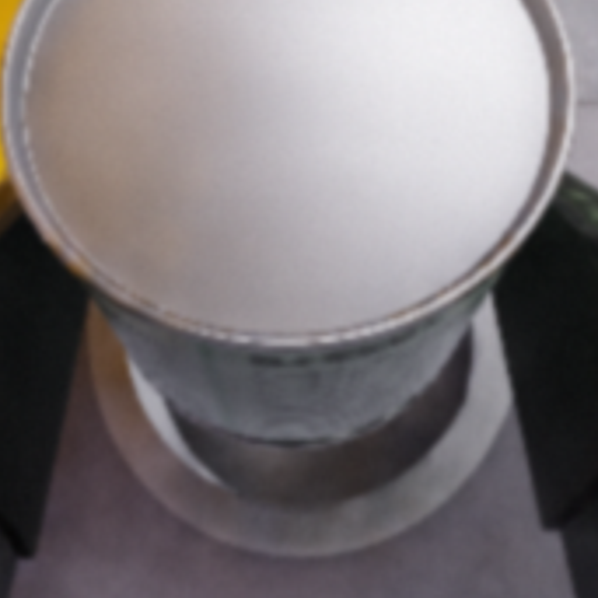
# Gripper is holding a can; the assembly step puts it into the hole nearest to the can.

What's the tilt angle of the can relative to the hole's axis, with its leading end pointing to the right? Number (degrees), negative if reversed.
-6

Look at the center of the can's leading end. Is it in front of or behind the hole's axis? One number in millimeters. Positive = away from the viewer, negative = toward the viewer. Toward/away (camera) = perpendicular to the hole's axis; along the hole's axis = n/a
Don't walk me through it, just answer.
4

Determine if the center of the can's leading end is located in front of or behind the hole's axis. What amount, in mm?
Behind, 4 mm

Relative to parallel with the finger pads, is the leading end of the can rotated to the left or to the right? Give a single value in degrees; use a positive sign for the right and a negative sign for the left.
0
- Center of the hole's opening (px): (301, 295)
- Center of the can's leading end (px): (291, 243)
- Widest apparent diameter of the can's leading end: 368 px
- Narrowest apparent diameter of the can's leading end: 361 px
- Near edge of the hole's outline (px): (366, 494)
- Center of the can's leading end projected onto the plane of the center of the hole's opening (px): (300, 271)
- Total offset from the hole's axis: 5 mm
